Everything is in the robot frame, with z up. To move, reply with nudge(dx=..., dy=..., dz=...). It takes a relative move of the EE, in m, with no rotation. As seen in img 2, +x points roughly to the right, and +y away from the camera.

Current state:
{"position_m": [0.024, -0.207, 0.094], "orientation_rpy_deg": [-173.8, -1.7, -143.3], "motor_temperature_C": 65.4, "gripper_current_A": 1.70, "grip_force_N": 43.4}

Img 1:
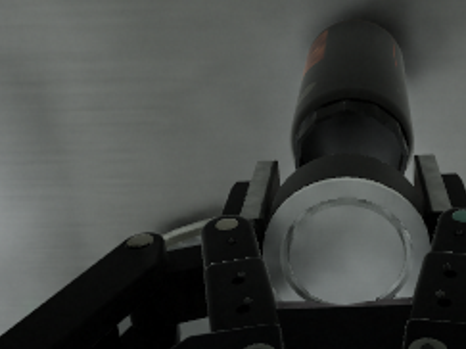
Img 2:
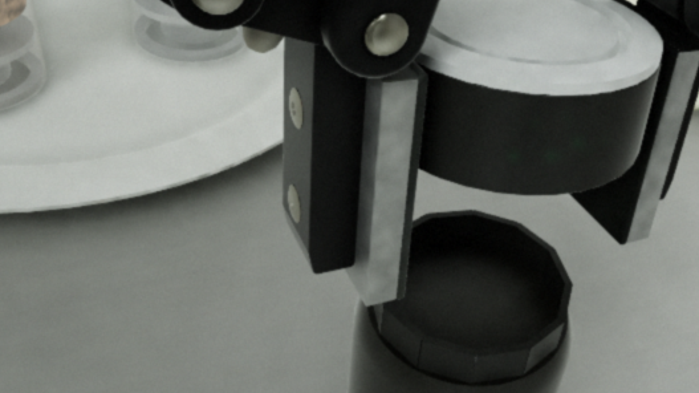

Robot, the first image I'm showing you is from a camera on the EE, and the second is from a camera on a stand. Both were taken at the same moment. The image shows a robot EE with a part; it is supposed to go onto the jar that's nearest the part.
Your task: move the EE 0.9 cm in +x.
nudge(dx=0.009, dy=0.000, dz=0.000)
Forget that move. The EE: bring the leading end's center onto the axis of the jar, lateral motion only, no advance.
nudge(dx=0.000, dy=0.000, dz=0.000)
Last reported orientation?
[-173.8, -1.7, -143.3]
